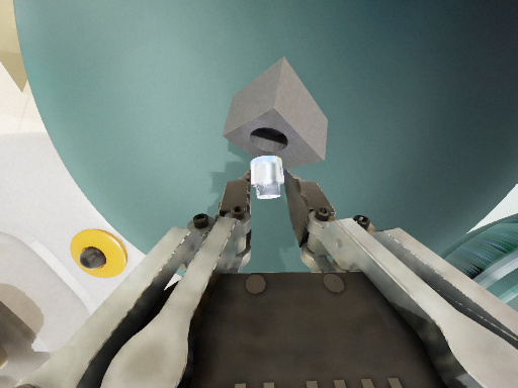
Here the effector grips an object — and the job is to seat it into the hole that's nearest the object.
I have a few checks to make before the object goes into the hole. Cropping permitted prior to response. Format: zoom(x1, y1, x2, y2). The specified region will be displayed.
zoom(230, 100, 340, 210)
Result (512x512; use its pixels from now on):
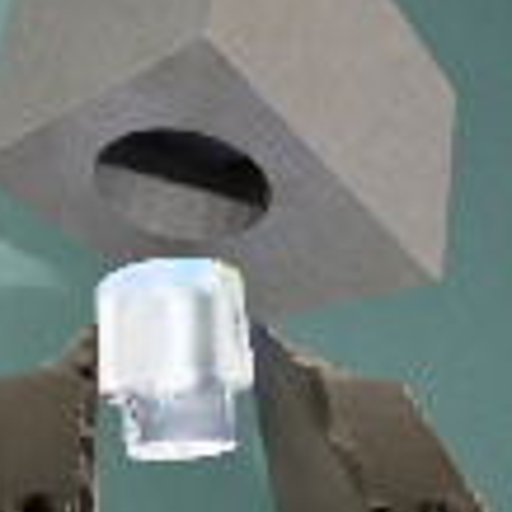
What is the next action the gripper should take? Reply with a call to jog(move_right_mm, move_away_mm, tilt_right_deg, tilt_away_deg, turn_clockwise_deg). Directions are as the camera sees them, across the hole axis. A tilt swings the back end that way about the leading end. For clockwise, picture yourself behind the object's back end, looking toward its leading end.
jog(-0.7, -3.1, -15, -6, 0)
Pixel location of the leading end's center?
[167, 281]
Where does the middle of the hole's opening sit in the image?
[180, 189]
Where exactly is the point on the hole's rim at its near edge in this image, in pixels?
[191, 130]
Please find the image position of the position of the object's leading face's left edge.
[95, 285]
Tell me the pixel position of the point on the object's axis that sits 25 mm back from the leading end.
[181, 442]
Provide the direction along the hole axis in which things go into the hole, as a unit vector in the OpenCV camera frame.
[0.18, -0.94, 0.30]
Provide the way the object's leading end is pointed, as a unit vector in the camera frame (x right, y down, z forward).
[-0.07, -0.98, 0.19]
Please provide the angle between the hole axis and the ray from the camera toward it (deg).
55°
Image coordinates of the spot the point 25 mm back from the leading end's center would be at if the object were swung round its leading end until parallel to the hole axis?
[138, 434]
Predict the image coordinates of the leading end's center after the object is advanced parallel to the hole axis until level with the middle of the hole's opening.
[182, 202]
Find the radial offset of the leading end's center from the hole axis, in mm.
3.2 mm
